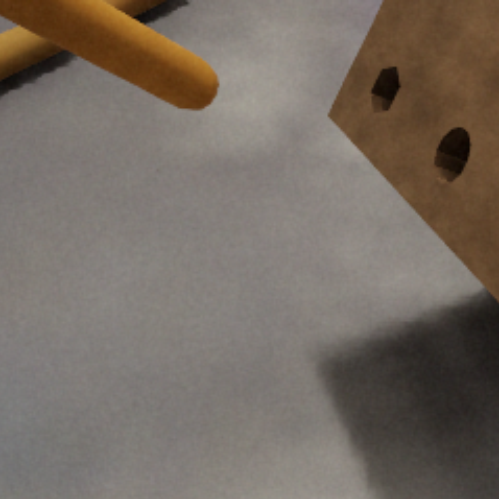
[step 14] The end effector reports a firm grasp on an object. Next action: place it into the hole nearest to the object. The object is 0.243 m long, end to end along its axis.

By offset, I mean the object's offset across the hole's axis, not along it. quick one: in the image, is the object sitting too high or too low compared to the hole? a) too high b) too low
b
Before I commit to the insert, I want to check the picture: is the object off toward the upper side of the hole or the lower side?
It's off toward the lower side in the picture.
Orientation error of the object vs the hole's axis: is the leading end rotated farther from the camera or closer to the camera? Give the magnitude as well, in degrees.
15.4° farther
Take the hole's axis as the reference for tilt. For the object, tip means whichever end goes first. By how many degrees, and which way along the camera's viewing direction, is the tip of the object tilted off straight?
15.4° away from the camera
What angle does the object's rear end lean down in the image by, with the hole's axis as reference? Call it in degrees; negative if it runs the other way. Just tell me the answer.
-7.3
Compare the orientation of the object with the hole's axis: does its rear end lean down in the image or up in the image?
up
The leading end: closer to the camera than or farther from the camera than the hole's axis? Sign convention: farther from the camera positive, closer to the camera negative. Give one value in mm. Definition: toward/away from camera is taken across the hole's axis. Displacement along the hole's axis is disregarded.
+3
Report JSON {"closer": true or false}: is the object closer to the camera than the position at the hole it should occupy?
{"closer": false}
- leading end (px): (202, 90)
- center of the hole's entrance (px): (452, 155)
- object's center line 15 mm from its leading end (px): (107, 38)
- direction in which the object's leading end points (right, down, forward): [0.51, 0.23, 0.83]
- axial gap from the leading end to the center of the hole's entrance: 35 mm
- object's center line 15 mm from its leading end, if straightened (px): (85, 47)
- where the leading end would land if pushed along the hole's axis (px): (430, 172)
